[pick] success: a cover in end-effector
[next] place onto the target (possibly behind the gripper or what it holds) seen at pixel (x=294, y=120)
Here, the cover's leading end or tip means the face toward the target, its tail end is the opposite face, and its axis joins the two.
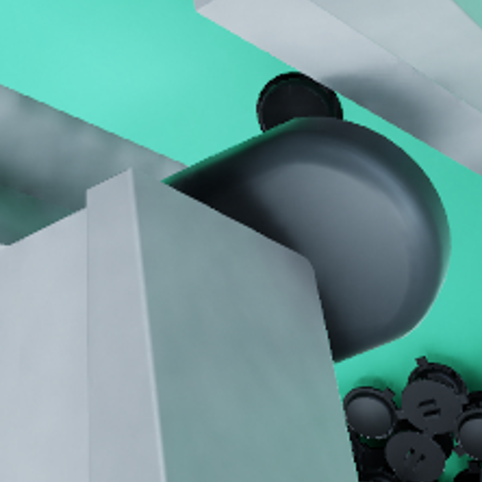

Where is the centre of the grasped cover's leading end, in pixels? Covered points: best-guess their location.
(223, 274)
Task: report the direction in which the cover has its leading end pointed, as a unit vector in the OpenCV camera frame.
[0.42, -0.27, 0.87]
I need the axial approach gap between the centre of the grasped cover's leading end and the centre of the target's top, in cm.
4.32 cm
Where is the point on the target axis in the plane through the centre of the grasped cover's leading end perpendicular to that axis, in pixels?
(160, 281)
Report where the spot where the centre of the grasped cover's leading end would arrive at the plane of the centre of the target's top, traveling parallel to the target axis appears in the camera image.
(343, 111)
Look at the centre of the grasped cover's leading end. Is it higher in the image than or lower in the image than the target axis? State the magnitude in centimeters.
Higher, 0.22 cm
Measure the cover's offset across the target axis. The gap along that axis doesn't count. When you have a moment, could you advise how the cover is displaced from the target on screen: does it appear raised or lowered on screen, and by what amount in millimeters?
Raised, 2.2 mm
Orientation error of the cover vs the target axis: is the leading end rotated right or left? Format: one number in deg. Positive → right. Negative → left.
2
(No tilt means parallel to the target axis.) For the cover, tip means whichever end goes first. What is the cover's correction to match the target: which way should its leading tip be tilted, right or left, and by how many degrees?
Left, 2 degrees
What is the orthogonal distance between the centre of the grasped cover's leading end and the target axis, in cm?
0.67 cm
